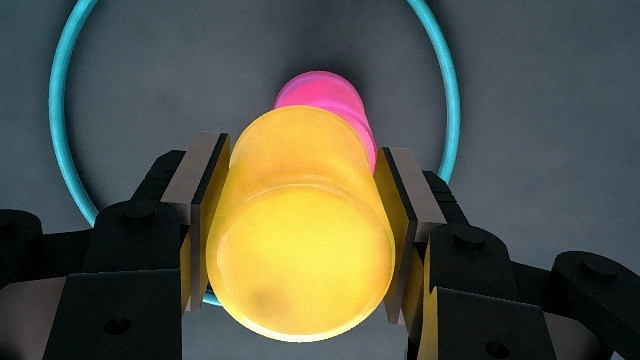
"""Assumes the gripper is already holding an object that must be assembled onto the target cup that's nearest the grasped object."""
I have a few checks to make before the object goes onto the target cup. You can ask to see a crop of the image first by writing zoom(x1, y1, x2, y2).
zoom(150, 20, 450, 320)
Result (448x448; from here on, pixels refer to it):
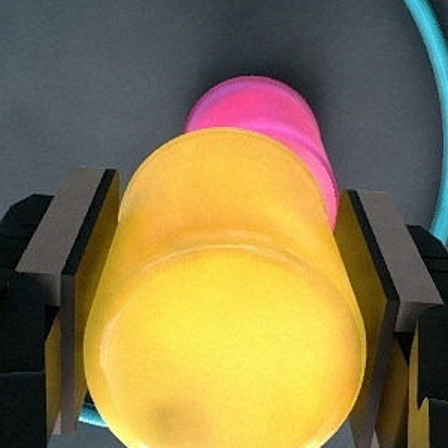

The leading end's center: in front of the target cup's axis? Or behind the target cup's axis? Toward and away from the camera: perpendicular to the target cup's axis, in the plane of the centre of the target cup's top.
behind

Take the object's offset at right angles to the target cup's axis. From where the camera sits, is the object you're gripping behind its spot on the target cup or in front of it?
Behind

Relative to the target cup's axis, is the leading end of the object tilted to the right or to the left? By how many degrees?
0°

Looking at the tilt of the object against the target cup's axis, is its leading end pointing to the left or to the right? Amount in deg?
0°

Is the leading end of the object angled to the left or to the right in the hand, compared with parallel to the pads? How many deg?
0°

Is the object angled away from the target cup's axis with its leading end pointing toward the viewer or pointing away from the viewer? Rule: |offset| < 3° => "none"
none

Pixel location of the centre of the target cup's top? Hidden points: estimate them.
[261, 209]

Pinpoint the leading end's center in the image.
[223, 230]

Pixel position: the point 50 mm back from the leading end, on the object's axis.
[225, 363]

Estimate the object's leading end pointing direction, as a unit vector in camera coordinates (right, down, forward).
[-0.04, -0.33, 0.94]

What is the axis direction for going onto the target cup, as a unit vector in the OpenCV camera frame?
[-0.03, -0.32, 0.95]

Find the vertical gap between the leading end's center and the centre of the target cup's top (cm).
0.1 cm

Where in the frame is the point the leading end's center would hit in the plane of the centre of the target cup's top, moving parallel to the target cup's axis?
[223, 228]

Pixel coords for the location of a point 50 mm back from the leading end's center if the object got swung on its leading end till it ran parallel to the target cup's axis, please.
[223, 360]

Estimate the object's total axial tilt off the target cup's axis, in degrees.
0°
